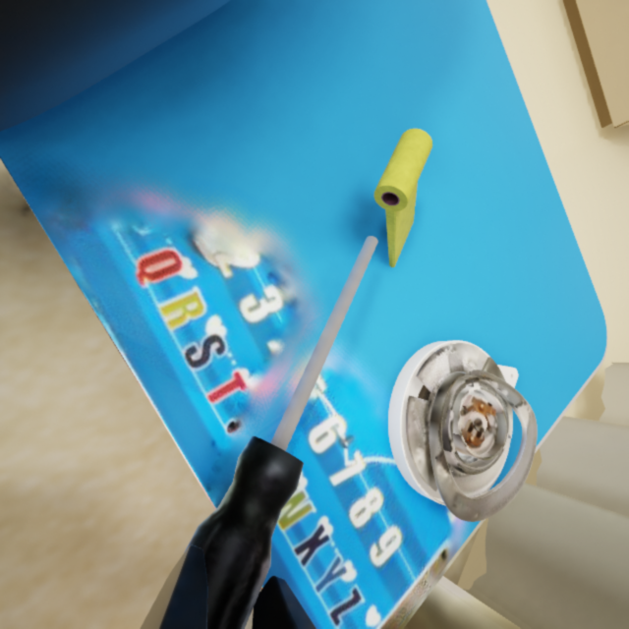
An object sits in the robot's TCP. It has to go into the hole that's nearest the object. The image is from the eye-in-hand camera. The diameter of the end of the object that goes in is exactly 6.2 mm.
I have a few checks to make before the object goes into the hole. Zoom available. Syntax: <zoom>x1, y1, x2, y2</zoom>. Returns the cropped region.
<zoom>320, 150, 470, 300</zoom>
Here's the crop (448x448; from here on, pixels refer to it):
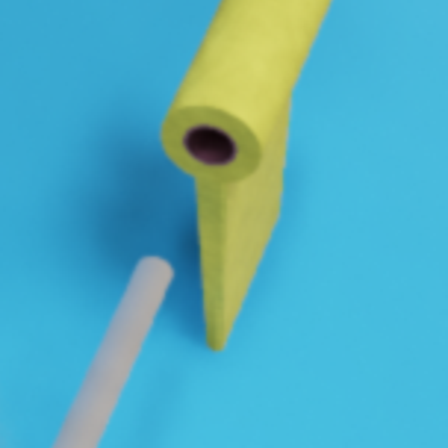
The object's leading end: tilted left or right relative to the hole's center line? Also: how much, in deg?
0°
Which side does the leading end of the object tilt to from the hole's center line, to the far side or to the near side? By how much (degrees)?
far side, 9°
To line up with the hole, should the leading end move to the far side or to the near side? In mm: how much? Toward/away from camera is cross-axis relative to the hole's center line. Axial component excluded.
near side, 5.5 mm
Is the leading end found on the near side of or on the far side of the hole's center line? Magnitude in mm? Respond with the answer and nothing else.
far side, 5.5 mm
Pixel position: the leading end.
[155, 268]
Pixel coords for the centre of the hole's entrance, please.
[210, 145]
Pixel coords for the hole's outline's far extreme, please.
[203, 160]
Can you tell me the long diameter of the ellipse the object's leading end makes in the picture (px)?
37 px
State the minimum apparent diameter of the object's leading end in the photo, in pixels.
25 px
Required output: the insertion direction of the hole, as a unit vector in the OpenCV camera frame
[0.41, -0.85, 0.31]
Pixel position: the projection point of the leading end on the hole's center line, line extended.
[162, 250]
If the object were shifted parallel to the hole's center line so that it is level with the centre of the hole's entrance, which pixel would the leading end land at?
[202, 166]
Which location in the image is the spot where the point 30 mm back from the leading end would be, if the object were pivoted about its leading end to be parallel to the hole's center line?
[86, 419]
